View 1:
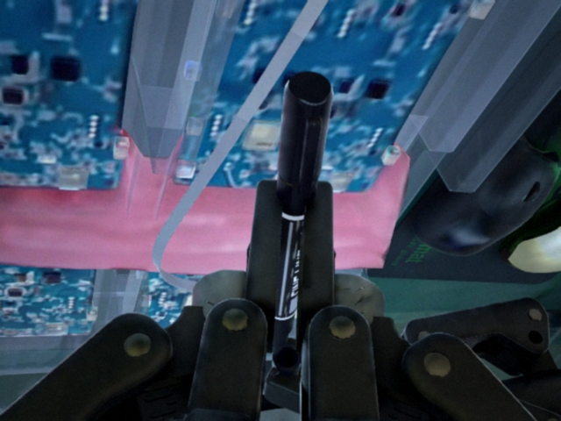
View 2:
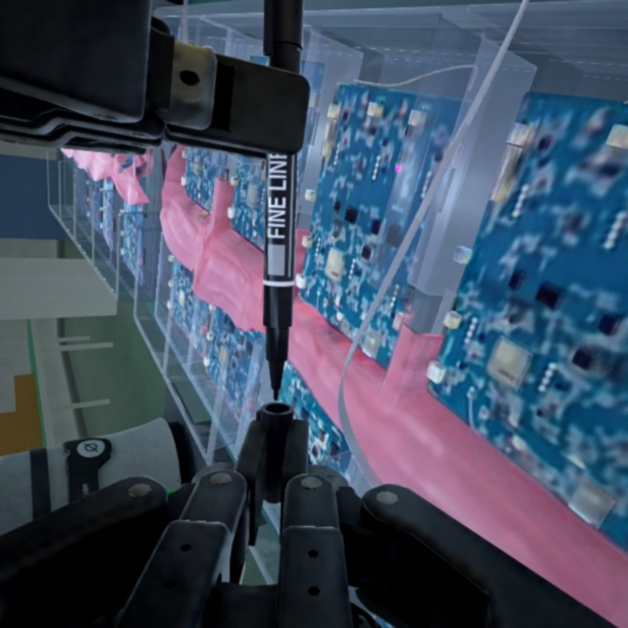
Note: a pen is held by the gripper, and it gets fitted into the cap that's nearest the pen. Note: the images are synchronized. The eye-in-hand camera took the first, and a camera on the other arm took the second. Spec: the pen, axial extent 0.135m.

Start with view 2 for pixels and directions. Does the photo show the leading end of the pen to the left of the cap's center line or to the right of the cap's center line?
left

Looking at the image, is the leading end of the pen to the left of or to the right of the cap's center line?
left

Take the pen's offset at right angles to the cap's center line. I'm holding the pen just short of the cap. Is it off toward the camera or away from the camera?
It's off away from the camera.

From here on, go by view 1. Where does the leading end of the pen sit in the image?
[275, 354]

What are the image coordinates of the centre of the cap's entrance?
[287, 357]

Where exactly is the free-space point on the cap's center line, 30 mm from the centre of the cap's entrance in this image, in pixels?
[292, 322]

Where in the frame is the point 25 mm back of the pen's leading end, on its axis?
[279, 325]

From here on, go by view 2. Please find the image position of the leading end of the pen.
[275, 400]

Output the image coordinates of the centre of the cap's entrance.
[277, 408]

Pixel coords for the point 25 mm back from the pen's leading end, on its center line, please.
[277, 329]

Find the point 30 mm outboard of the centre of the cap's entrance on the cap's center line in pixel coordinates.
[280, 319]

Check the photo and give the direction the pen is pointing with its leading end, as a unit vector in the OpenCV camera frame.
[-0.04, 0.98, 0.21]

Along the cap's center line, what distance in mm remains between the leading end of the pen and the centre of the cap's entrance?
1 mm

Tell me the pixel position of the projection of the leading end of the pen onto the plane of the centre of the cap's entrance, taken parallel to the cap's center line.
[275, 403]

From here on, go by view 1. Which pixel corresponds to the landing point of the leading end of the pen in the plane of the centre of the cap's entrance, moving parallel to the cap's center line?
[275, 355]
